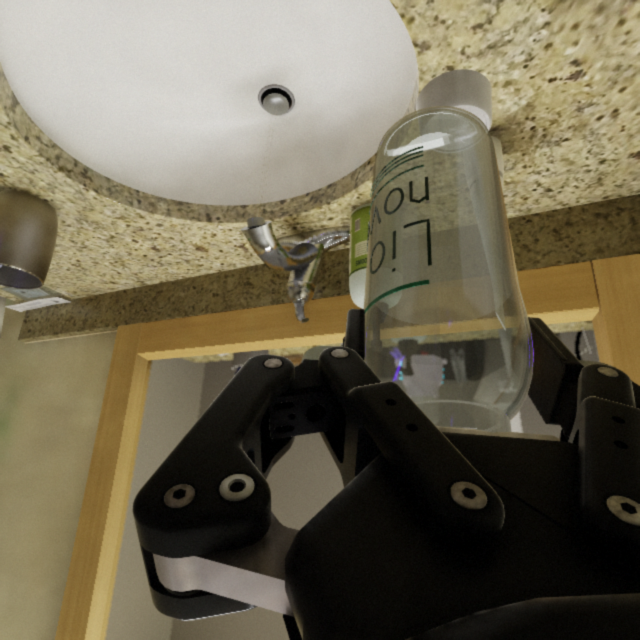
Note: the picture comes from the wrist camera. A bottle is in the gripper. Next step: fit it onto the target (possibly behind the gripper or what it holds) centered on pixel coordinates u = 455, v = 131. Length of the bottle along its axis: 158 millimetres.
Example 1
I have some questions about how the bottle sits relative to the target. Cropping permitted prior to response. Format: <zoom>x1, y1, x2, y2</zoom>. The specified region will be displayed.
<zoom>240, 70, 580, 410</zoom>
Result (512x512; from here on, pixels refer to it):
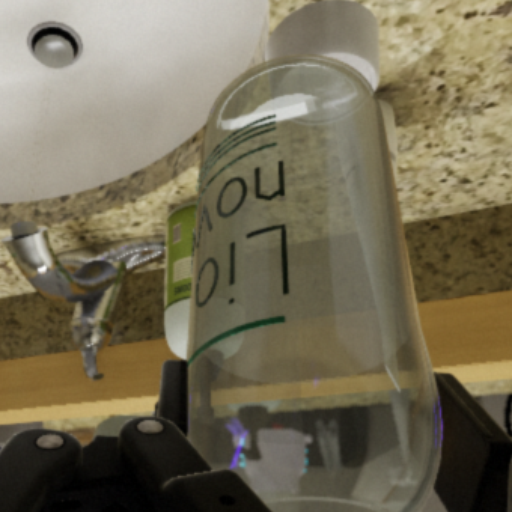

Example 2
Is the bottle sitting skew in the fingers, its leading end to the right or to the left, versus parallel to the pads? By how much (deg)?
0°

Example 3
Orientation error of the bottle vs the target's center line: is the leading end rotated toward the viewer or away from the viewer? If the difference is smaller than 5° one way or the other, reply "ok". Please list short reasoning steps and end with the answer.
If it were straight, the bottle would be seen about 51° from end-on
It's seen about 39° from end-on
Its tail end leans 51 - 39 = 12° toward the viewer, so its leading end points away from the viewer
Answer: Away

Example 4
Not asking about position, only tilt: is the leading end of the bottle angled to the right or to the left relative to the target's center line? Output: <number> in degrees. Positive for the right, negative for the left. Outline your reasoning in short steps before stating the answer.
Leading end at (289, 129)
50 mm back along its center line: (295, 246)
If it were straight, that would be at (297, 265)
The difference has a component of 0.3 px to the left
At about 3.54 px/mm, that's 0.3 / 3.54 = 0.1 mm
Its tail end leans asin(0.1 / 50) = 0° that way
Answer: 0

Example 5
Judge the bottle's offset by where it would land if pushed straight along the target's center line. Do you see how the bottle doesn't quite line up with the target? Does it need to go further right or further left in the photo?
It needs to go further right.

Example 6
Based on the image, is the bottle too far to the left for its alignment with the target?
Yes
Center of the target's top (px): (324, 92)
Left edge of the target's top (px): (273, 102)
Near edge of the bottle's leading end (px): (281, 53)
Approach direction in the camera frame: [0.04, -0.94, 0.33]
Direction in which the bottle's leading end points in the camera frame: [0.10, -0.86, 0.49]
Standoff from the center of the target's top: 12.8 mm
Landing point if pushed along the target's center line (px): (287, 98)
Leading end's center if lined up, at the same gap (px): (327, 124)
